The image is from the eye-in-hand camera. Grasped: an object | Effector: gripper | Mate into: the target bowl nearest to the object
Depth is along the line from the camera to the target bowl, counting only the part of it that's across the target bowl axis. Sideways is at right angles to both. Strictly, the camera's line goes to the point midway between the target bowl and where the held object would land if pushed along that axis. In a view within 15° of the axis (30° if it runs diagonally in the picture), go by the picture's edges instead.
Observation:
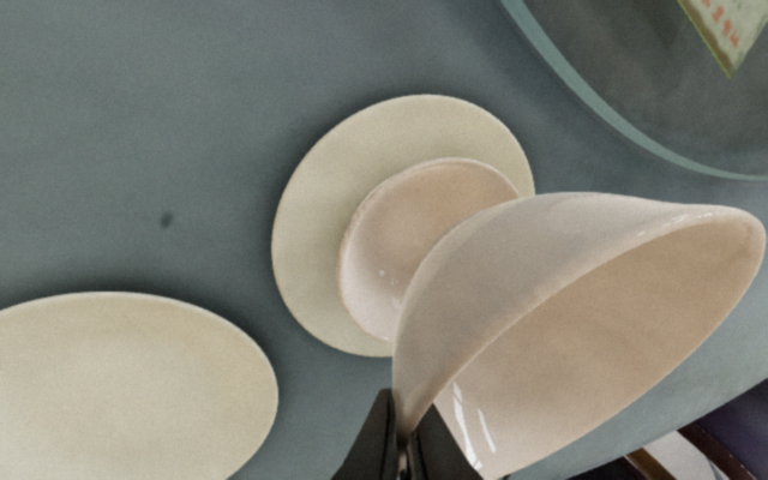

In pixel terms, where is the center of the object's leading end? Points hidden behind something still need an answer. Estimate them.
(474, 262)

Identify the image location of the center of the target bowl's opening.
(439, 263)

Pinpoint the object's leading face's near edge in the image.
(441, 232)

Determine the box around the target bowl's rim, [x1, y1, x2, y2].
[343, 164, 523, 343]

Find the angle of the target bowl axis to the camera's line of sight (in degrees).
39.6°

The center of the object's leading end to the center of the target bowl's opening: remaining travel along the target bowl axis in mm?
42 mm

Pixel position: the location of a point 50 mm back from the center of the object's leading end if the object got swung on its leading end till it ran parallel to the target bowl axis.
(574, 346)

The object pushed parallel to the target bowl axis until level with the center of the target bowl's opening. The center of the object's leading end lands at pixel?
(428, 224)

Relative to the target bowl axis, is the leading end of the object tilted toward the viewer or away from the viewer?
Toward

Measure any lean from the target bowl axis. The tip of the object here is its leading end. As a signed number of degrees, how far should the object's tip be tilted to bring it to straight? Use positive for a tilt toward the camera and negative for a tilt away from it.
-10.3°

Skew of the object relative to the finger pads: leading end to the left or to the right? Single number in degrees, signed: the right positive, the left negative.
-19.4

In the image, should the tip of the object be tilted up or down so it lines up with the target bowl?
down

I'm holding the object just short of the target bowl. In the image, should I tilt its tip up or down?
Down

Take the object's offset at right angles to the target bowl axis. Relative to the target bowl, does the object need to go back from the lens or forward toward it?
Back from the lens, 22 mm.

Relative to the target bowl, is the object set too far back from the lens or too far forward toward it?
Too far forward toward the lens, 22 mm.
